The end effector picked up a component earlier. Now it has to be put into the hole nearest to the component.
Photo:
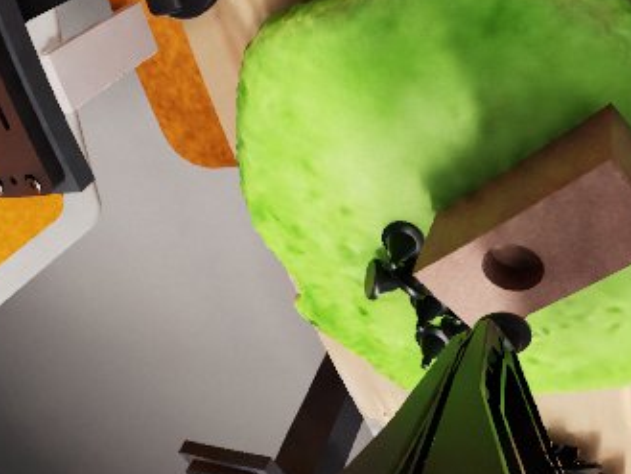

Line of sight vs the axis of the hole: 43°
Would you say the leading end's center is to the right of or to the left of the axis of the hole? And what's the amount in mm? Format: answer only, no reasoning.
0.7 mm right
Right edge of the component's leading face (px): (531, 332)
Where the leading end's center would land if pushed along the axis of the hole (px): (513, 277)
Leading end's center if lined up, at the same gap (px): (501, 320)
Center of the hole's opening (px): (512, 268)
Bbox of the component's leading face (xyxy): [471, 309, 531, 349]
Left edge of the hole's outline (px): (481, 261)
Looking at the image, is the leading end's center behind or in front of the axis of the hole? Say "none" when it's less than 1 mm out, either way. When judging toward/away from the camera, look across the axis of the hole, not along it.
Behind
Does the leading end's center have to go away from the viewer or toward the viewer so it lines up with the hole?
Toward
